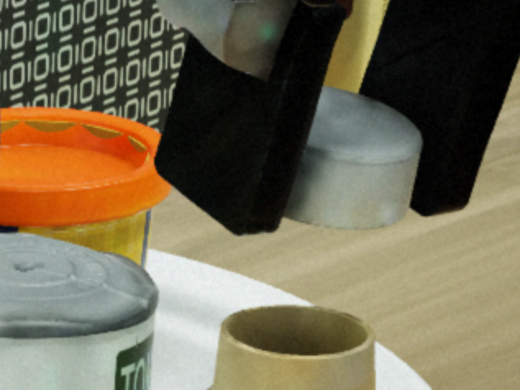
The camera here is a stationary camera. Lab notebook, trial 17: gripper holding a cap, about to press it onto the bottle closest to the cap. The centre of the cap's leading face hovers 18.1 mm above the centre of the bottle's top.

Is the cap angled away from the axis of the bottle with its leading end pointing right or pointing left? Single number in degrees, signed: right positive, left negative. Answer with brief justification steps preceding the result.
Leading end at (312, 190)
10 mm back along its center line: (328, 127)
If it were straight, that would be at (317, 124)
The difference has a component of 11.7 px right
At about 7.03 px/mm, that's 11.7 / 7.03 = 1.7 mm
Its upper end leans asin(1.7 / 10) = 10° that way, so its leading end points left
Final answer: -10

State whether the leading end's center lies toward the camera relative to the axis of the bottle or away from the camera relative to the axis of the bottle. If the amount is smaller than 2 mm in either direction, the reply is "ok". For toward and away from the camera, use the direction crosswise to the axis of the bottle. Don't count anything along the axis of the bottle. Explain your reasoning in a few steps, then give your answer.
Leading end at (312, 190), bottle at (297, 330)
Gap along the axis ≈ 18.1 mm
Pushed straight on, it lands at (304, 309)
Its miss has a component of 21.0 px away from the camera
Scale that way ≈ 2.41 px/mm
Offset = 21.0 / 2.41 = 8.7 mm
Final answer: away

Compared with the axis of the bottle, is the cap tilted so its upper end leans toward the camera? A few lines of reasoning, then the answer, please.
If it were straight, the cap would be seen about 71° from end-on
It's seen about 68° from end-on
Its upper end leans 71 - 68 = 3° toward the camera, so its leading end points away from the camera
Final answer: yes

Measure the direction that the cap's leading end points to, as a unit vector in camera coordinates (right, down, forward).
[-0.20, 0.87, 0.44]
